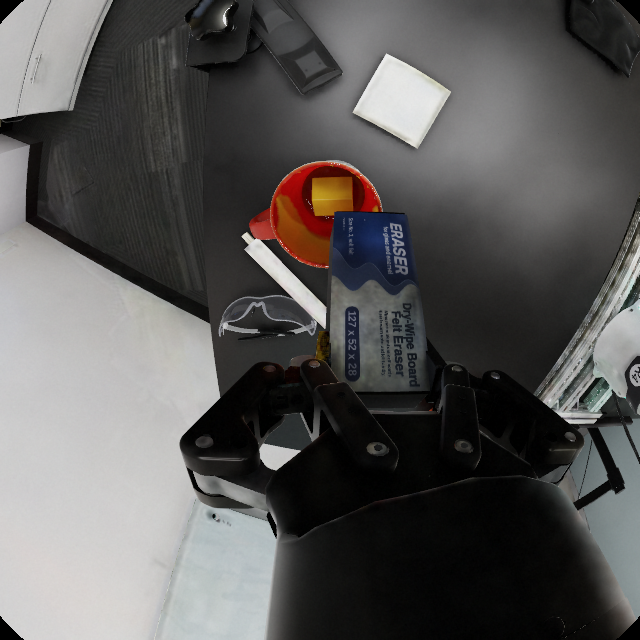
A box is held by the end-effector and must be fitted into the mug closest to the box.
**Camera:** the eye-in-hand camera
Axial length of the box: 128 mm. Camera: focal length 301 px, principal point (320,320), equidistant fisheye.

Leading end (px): (366,225)
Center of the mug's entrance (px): (325,217)
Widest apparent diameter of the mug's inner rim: 106 px
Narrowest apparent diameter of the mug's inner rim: 100 px
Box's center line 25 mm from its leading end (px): (369,249)
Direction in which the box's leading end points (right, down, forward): [0.02, -0.86, 0.51]
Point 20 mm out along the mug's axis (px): (322,224)

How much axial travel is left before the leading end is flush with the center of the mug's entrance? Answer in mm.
Hard to tell at this size: about 10 to 35 mm. A closer look would help.
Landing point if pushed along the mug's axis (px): (365,220)
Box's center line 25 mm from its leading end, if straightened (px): (367,236)

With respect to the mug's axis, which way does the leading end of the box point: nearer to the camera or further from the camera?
Nearer

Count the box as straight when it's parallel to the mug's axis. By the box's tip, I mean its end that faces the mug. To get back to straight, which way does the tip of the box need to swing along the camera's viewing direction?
Away from the camera

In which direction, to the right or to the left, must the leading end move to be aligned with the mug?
Left

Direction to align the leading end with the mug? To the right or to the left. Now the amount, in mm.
Left, 31.6 mm

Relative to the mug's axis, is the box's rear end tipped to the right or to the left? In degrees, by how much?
Right, 6 degrees
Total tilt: 25 degrees
